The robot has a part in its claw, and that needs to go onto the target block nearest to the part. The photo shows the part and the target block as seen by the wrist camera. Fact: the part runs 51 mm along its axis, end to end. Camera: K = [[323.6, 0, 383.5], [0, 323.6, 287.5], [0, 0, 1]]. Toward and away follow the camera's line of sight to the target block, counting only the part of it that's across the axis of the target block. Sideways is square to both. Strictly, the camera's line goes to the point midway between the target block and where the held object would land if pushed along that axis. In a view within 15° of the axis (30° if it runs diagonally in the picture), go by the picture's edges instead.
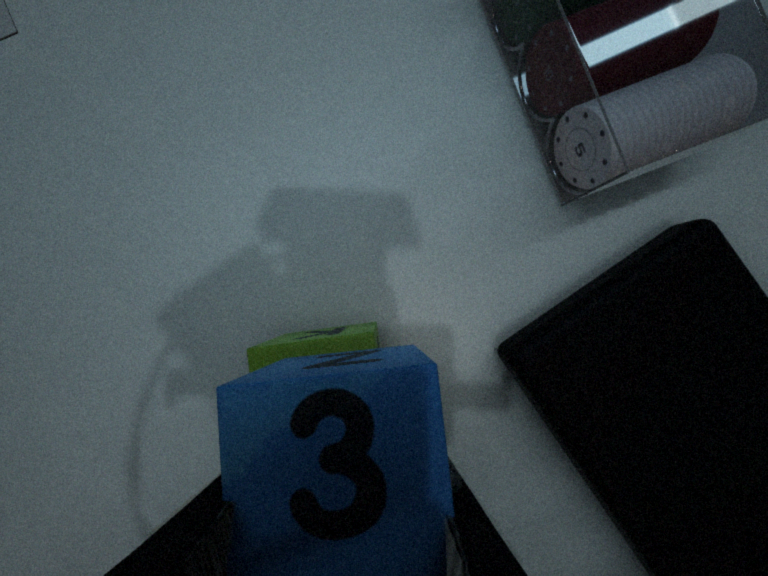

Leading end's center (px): (355, 418)
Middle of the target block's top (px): (317, 403)
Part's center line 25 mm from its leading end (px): (349, 445)
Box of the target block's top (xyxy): [245, 330, 391, 476]
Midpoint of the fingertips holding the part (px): (354, 443)
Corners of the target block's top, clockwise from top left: (245, 348), (374, 330), (391, 458), (260, 476)
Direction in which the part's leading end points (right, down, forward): [-0.01, 0.09, 1.00]
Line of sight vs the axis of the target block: 21°
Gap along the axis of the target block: 0.0062 m
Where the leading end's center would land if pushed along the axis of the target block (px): (357, 412)
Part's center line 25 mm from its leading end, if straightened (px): (348, 451)
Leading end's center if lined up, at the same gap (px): (314, 408)

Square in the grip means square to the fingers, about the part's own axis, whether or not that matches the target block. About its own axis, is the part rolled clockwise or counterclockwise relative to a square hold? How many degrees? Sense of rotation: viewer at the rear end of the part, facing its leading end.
Counterclockwise, 9°

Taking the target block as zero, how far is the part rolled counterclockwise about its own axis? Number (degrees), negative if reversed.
-2

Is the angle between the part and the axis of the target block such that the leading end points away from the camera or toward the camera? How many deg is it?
Away, 4°

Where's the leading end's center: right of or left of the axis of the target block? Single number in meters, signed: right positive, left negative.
0.0156

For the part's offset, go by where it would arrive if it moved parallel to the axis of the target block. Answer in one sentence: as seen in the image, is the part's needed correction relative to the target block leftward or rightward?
Its needed correction is leftward.
